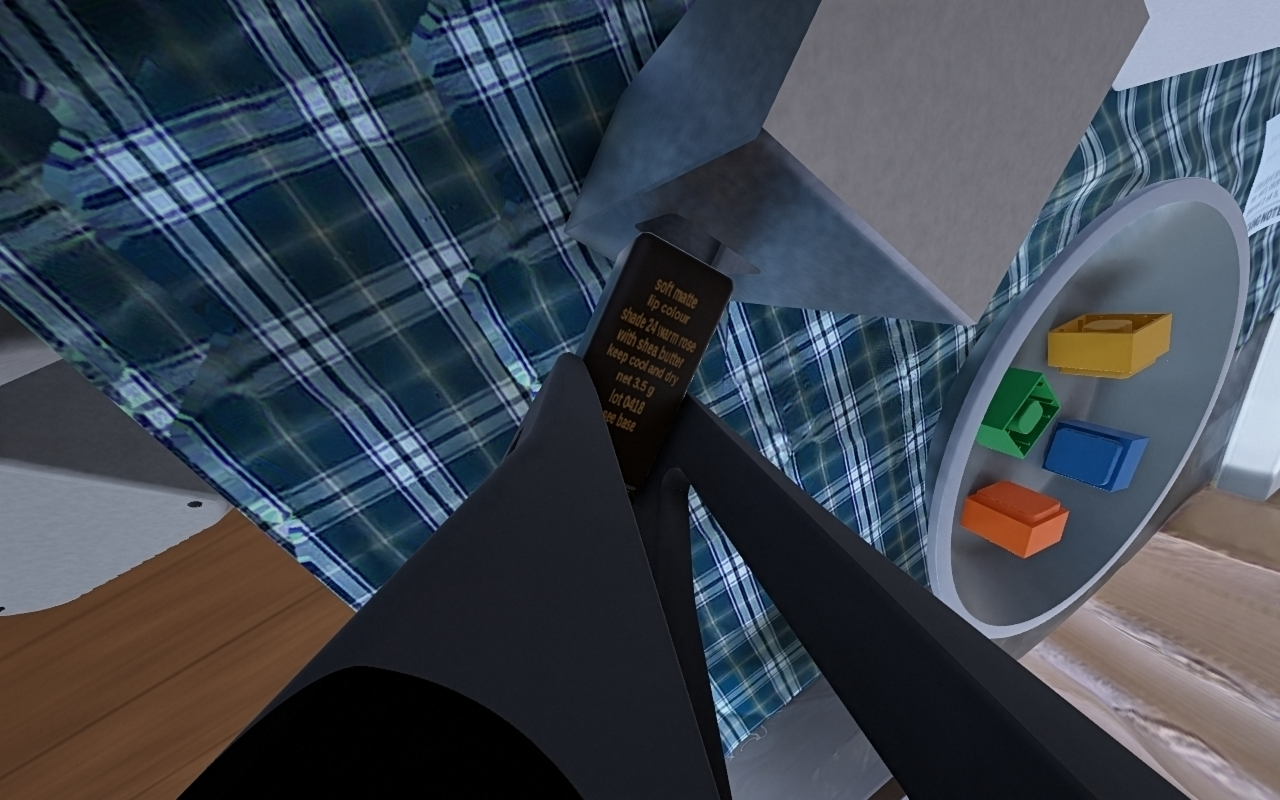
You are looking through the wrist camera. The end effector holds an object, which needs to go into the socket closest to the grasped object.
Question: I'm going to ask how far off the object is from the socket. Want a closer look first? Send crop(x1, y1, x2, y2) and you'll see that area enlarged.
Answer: crop(550, 160, 900, 510)
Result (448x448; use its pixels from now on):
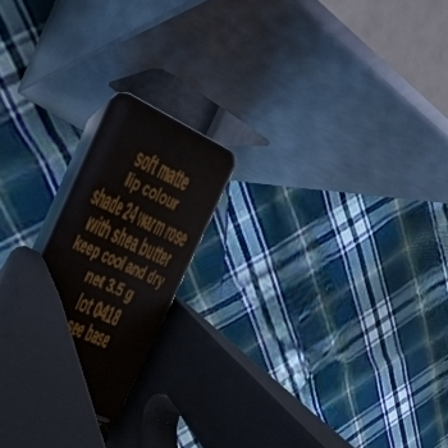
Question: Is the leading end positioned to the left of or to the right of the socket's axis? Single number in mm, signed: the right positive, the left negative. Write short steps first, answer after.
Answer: Leading end at [162, 129], socket at [185, 113]
Gap along the axis ≈ 3.6 mm
Pushed straight in, it lands at [173, 106]
Its miss has a component of 13.5 px to the left
Scale that way ≈ 6.93 px/mm
Offset = 13.5 / 6.93 = 1.9 mm
Answer: -1.9
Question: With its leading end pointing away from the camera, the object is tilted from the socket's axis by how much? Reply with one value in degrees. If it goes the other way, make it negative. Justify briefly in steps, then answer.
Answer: If it were straight, the object would be seen about 77° from end-on
It's seen about 76° from end-on
Its back end leans 77 - 76 = 1° nearer to the camera, so its leading end points further from the camera
Answer: 1
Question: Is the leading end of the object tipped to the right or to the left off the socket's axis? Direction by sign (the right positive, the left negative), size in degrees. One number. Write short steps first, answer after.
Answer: Leading end at [162, 129]
20 mm back along its center line: [105, 256]
If it were straight, that would be at [104, 255]
The difference has a component of 1.4 px to the right
At about 6.74 px/mm, that's 1.4 / 6.74 = 0.2 mm
Its back end leans asin(0.2 / 20) = 1° that way, so its leading end points to the left
Answer: -1
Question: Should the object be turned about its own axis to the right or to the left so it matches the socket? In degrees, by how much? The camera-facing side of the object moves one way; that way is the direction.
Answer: Right, 10°
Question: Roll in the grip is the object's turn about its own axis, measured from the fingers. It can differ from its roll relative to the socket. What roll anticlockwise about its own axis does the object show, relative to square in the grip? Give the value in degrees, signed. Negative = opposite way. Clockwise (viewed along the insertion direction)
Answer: 7
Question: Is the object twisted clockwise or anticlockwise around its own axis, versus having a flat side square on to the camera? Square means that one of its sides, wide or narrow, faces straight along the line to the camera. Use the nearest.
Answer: Clockwise
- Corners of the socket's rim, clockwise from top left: [103, 83], [160, 65], [277, 146], [202, 146]
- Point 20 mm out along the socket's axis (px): [126, 239]
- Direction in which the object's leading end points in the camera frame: [0.42, -0.91, -0.09]
